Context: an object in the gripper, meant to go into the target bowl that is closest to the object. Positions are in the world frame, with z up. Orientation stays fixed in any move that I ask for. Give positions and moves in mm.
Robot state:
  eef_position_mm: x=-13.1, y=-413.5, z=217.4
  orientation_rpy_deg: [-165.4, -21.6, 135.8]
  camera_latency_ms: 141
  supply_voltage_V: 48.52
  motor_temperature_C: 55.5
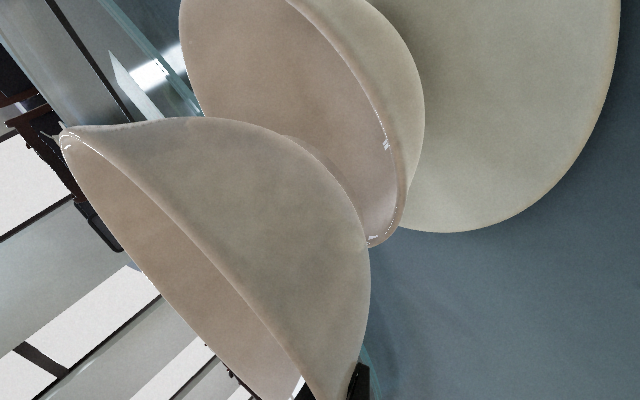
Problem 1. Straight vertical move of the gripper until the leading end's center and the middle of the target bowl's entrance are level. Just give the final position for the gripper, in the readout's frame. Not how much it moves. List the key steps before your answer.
Now at x=-13.1, y=-413.5, z=217.4
Move by x=0.0, y=0.0, z=-5.4
x: -13.1 + 0.0 = -13.1
y: -413.5 + 0.0 = -413.5
z: 217.4 - 5.4 = 212.0
Answer: x=-13.1, y=-413.5, z=212.0
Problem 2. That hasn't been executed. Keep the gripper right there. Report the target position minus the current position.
x=0.0, y=0.0, z=0.0
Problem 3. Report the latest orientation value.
[-165.4, -21.6, 135.8]
